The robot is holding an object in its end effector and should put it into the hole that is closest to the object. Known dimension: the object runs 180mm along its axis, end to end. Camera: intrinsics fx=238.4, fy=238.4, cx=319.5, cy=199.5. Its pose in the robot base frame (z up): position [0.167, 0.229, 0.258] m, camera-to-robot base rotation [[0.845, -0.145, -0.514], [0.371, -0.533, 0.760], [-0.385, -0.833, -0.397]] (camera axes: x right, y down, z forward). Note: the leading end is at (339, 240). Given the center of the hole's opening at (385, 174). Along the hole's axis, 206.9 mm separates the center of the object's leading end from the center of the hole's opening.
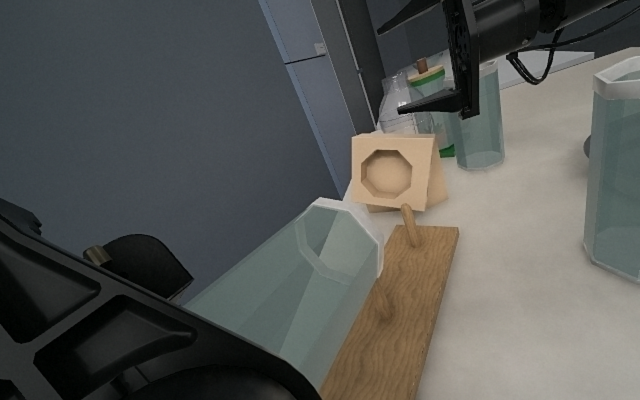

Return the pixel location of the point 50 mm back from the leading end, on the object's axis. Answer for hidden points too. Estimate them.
(308, 277)
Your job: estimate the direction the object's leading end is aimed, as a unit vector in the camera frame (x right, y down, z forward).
[0.52, -0.41, 0.75]
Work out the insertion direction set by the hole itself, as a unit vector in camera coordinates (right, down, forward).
[0.45, -0.34, 0.83]
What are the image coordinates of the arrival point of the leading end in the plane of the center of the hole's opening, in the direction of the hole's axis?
(388, 178)
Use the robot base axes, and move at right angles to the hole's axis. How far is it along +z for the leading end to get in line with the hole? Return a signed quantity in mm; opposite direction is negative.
6
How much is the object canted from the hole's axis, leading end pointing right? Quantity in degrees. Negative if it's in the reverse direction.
4.9
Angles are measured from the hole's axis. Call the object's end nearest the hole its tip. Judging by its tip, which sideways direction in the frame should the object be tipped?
Left
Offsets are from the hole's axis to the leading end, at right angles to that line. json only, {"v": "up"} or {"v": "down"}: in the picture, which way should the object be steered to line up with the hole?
{"v": "up"}
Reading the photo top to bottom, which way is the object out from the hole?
Toward the bottom
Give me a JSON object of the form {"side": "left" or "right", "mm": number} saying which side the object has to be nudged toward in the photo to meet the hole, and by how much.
{"side": "left", "mm": 6}
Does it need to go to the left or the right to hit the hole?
left
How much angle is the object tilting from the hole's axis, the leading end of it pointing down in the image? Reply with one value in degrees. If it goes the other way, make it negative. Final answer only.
-5.8
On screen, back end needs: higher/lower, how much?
Higher, 5.8°
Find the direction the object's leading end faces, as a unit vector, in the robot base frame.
[0.11, 0.98, -0.15]
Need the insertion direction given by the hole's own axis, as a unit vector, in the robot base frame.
[0.00, 0.98, -0.22]
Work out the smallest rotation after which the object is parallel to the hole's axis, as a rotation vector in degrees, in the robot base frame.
[-4, 1, 6]
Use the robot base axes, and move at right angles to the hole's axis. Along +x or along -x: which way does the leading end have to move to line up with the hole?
-x
